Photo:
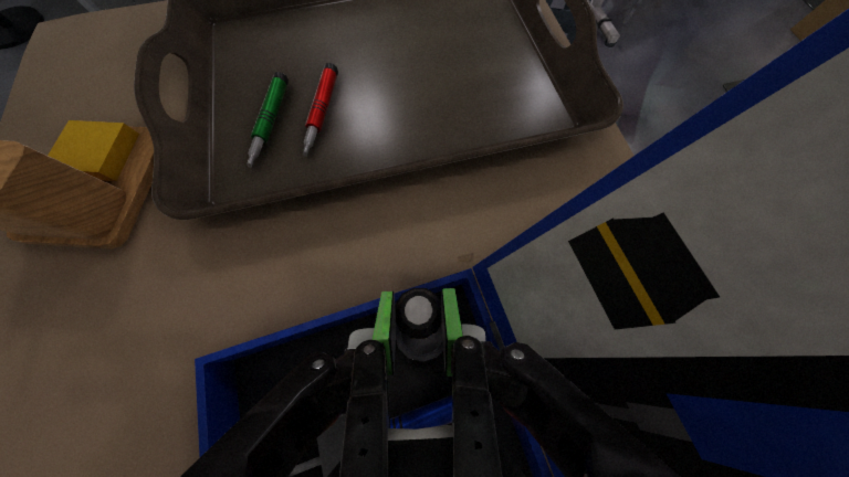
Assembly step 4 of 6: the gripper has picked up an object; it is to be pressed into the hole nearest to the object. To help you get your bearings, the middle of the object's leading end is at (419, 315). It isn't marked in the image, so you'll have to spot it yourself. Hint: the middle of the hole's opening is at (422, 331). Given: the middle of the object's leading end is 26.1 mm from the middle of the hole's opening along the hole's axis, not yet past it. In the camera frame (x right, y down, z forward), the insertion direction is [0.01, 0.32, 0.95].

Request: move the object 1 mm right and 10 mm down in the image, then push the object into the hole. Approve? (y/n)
No. Tilt the object's back end 3 deg down in the image, pivoting on its leading end. Then make that move, and push it straight in.
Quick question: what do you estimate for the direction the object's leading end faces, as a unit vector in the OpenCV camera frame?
[0.00, 0.38, 0.93]
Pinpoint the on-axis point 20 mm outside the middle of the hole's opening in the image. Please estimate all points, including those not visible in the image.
(421, 331)
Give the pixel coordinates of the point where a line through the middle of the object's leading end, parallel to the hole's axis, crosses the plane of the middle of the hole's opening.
(420, 317)
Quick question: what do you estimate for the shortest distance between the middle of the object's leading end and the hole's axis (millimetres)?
10 mm
